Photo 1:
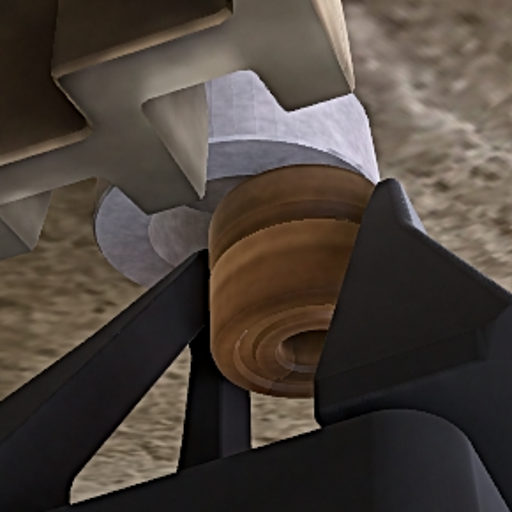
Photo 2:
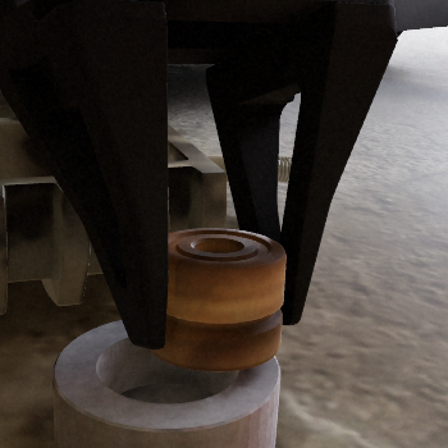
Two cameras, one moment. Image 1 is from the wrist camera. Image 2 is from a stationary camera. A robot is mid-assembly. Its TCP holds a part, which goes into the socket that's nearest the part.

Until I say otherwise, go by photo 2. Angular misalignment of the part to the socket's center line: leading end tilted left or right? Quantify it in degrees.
0°
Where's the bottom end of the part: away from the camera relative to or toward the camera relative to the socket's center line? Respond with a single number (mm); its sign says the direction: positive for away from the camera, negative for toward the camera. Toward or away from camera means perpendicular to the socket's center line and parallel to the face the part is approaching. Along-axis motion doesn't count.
5.5
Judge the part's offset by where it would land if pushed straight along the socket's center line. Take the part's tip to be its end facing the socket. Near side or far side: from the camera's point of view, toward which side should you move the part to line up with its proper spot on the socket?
Near side
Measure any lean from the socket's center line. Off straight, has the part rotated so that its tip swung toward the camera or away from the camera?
Toward the camera
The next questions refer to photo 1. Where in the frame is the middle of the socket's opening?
[241, 230]
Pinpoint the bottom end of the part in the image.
[300, 221]
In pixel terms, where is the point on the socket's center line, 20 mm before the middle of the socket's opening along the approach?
[247, 328]
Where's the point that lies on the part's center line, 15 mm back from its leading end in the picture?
[308, 291]
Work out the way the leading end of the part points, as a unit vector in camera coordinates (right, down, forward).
[-0.08, -0.67, 0.74]
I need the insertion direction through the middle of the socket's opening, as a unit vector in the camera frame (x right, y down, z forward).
[-0.09, -0.72, 0.68]
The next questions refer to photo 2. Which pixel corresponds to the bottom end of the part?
[213, 345]
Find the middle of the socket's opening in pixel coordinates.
[168, 364]
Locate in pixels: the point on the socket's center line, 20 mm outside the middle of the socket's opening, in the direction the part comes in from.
[170, 290]
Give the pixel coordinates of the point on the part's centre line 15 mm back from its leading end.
[216, 288]
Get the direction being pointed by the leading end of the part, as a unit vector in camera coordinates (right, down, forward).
[-0.05, 0.97, 0.26]
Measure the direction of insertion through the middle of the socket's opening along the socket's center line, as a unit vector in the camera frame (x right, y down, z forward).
[-0.06, 0.94, 0.33]
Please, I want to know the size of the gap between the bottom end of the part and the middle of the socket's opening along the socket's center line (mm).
2.7
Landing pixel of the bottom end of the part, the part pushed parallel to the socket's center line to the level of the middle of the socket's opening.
[213, 354]
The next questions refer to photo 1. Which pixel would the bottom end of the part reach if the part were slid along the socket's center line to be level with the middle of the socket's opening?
[299, 209]
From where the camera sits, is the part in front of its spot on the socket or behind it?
in front
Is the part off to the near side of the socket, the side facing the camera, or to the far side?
near
